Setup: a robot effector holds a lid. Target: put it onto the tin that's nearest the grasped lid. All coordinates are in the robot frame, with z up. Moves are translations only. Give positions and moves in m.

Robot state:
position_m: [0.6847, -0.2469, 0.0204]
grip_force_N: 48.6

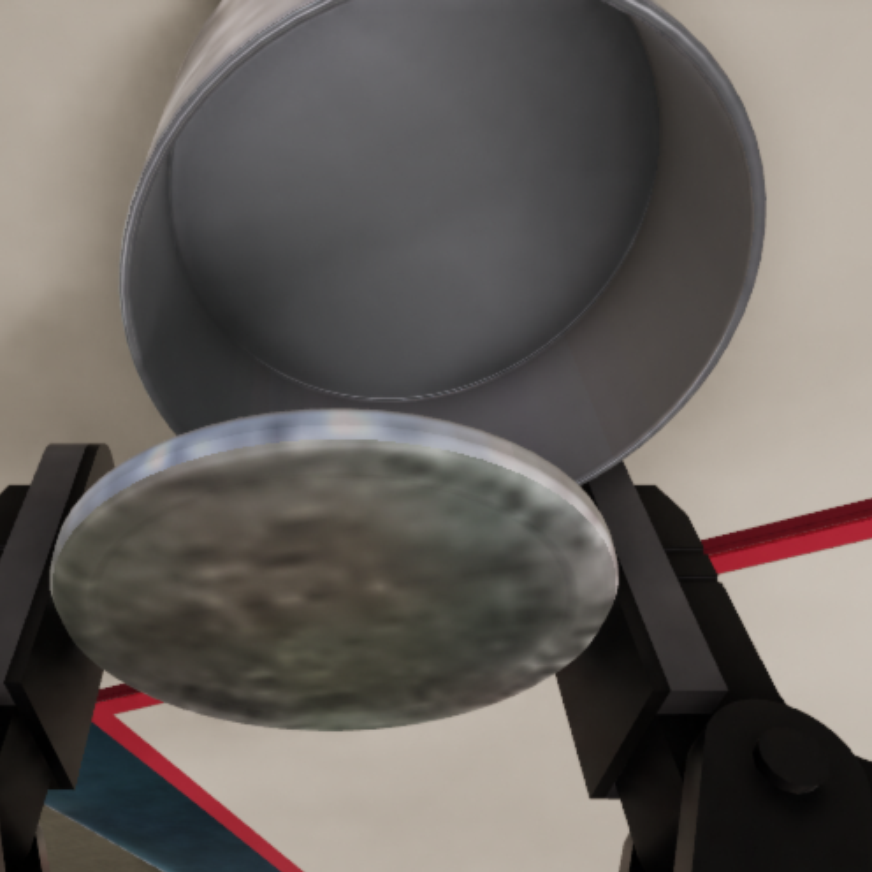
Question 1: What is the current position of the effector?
[0.6847, -0.2469, 0.0204]
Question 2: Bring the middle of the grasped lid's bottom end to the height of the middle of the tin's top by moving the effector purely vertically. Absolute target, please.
[0.6847, -0.2469, 0.0089]
